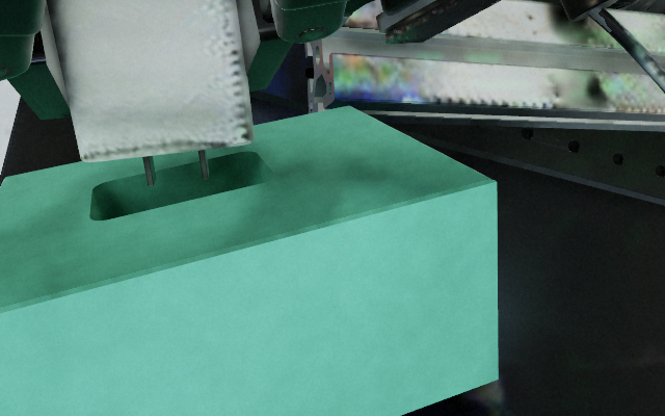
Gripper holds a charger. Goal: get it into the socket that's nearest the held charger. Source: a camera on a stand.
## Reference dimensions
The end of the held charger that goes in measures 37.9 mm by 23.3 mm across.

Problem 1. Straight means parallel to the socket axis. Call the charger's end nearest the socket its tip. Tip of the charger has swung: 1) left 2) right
1
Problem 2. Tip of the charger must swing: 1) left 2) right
2
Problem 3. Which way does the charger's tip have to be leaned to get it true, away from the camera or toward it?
Away
